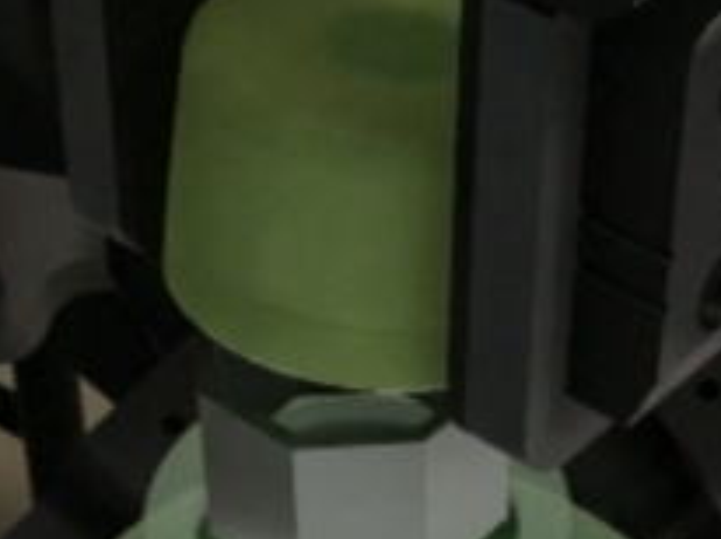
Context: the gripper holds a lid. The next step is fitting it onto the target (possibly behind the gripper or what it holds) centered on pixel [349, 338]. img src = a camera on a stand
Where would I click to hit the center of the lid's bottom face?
(370, 272)
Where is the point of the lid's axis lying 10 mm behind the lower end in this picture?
(385, 148)
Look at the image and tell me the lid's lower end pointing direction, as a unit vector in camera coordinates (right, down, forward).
[-0.09, 0.80, 0.60]
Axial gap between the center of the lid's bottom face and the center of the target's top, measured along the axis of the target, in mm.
7.4 mm
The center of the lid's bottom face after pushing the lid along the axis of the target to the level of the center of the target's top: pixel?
(373, 351)
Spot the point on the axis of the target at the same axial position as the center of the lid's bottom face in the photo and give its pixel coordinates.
(346, 260)
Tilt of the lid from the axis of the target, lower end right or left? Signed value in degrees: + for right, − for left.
-7
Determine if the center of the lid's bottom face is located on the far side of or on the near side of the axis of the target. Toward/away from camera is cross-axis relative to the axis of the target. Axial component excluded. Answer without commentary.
Near side
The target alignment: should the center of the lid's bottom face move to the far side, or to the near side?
Far side
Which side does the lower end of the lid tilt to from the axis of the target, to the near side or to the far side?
Near side
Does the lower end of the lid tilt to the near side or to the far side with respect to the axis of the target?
Near side
